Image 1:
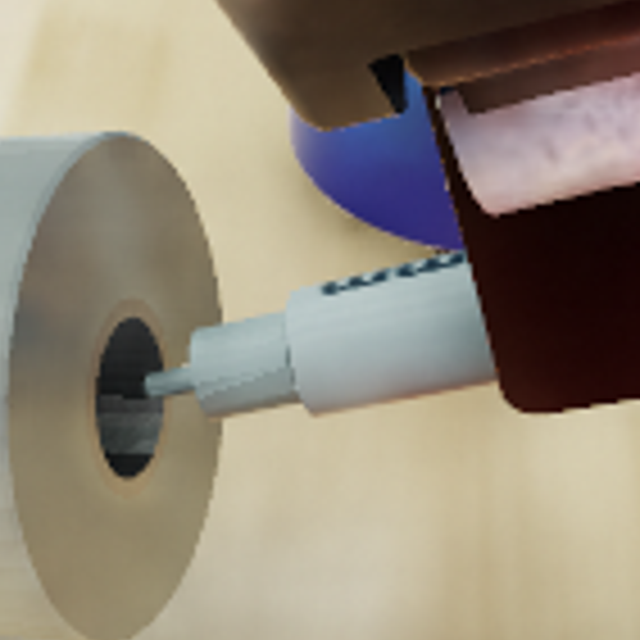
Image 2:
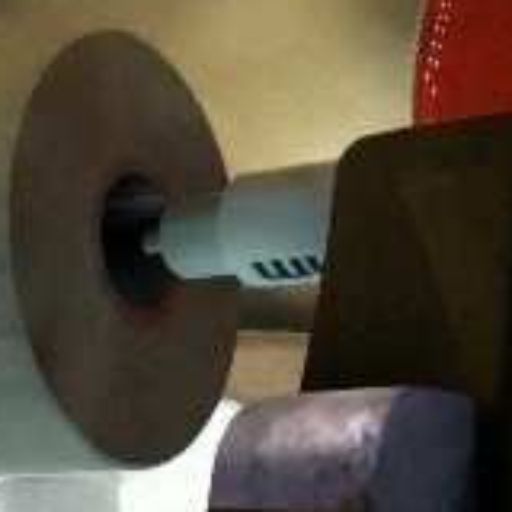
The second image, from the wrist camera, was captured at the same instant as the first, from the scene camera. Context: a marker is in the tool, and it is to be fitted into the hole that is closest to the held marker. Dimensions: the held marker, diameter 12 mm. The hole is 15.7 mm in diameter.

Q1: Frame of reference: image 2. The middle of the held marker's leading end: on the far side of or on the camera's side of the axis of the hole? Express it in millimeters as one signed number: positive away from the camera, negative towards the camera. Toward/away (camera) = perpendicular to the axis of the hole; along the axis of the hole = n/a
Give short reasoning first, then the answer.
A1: Image 2: leading end at (143, 242), hole at (139, 241)
Image 1: leading end at (143, 388), hole at (131, 399)
Let g be the gap along the axis, d the offset away from image 2's camera, and s the offset downward in image 2
s ≈ 0.3 mm
In image 2 it looks 0.5 mm out along the axis: 0.85 g + 0.53 d = 0.5
In image 1 it looks -1.0 mm across the axis (down is positive): 0.95 d - 0.31 s = -1.0
Solving: g = 1.2 mm, d = -1.0 mm
Answer: -1.0

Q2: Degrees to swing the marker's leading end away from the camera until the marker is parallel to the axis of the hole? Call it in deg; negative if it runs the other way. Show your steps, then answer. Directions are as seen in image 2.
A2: If it were straight, the marker would be seen about 58° from end-on
It's seen about 45° from end-on
Its rear end leans 58 - 45 = 13° towards the camera, so its leading end points away from the camera
Answer: -13
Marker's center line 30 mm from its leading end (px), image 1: (448, 323)
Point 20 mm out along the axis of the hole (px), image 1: (325, 406)
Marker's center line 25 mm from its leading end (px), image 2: (317, 221)
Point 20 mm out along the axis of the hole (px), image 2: (296, 219)
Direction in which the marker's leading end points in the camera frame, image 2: [-0.75, 0.20, 0.63]
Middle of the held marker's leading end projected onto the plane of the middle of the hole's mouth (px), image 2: (134, 244)
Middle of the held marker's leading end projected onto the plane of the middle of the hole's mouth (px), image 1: (132, 388)
